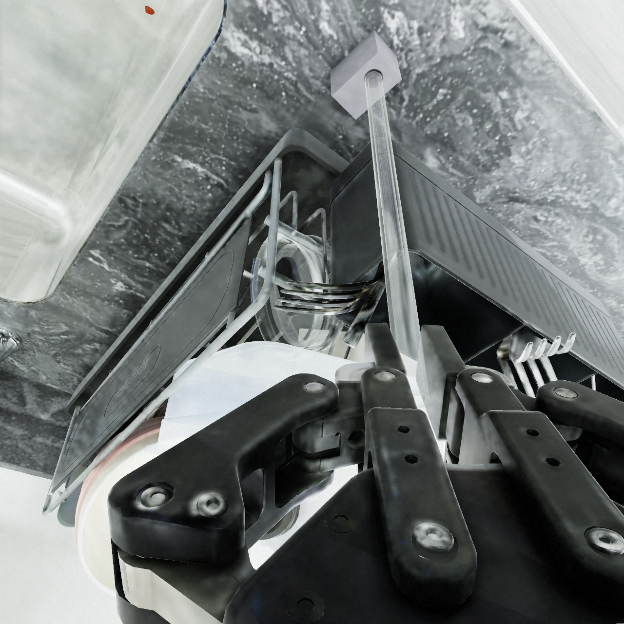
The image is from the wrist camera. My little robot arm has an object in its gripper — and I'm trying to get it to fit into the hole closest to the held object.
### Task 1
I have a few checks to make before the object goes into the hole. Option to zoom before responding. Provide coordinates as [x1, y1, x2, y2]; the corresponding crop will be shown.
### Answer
[340, 30, 440, 130]
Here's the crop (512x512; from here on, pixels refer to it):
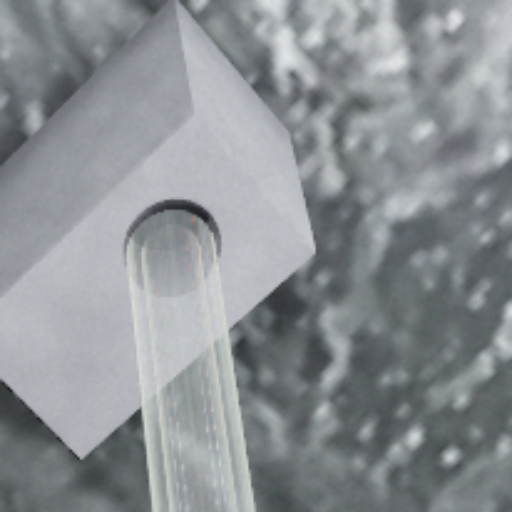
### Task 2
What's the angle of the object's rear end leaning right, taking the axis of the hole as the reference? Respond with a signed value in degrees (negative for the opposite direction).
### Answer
-1
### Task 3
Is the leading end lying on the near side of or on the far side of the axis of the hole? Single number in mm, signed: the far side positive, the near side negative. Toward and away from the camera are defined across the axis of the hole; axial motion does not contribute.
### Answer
-4.3
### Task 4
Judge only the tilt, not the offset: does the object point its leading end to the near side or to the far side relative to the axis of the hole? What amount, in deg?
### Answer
Near side, 1 deg
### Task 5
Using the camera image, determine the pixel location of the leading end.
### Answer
(170, 254)
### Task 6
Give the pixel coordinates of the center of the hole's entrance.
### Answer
(172, 248)
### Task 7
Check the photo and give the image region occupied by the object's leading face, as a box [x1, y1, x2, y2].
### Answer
[126, 209, 215, 297]
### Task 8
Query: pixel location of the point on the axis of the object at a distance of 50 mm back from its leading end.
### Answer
(200, 493)
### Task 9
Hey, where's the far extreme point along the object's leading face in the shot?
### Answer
(177, 297)
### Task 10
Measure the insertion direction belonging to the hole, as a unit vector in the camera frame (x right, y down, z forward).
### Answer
[0.01, -0.76, 0.65]
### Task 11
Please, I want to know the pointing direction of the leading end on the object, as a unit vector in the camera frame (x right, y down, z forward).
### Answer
[0.02, -0.77, 0.64]
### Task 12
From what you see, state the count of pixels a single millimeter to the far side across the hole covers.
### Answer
8.6
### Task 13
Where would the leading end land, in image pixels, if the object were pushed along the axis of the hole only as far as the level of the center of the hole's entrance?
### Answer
(164, 212)
